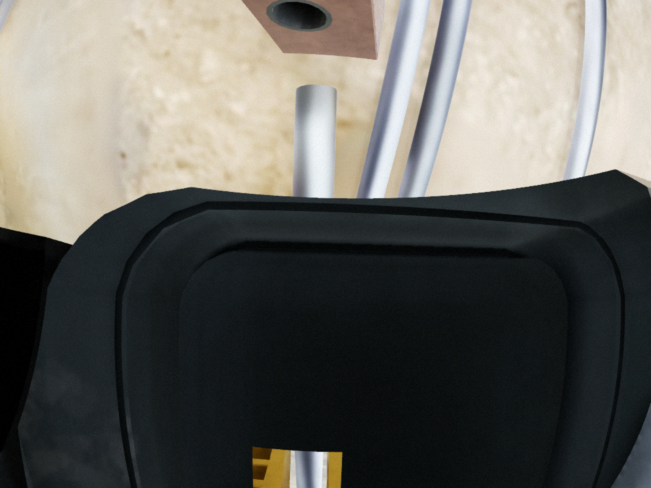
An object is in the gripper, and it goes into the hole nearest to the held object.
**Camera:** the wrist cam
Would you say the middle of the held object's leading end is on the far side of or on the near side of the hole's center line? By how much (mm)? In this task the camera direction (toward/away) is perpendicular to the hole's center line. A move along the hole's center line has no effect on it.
14 mm to the far side
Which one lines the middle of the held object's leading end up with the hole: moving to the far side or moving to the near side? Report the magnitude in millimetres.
14 mm to the near side
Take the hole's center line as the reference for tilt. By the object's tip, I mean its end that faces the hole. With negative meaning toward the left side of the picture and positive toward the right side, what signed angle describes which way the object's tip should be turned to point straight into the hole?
+8°
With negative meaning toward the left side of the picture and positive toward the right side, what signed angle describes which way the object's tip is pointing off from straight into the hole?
-8°
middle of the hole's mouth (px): (299, 16)
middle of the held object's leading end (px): (316, 90)
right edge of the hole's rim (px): (326, 21)
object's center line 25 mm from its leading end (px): (313, 178)
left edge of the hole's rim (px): (271, 12)
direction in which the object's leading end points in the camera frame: [0.03, -0.98, -0.20]
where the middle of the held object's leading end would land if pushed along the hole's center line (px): (325, 44)
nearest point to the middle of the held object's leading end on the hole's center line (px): (287, 67)
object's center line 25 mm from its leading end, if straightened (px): (301, 177)
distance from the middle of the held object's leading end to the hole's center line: 16 mm
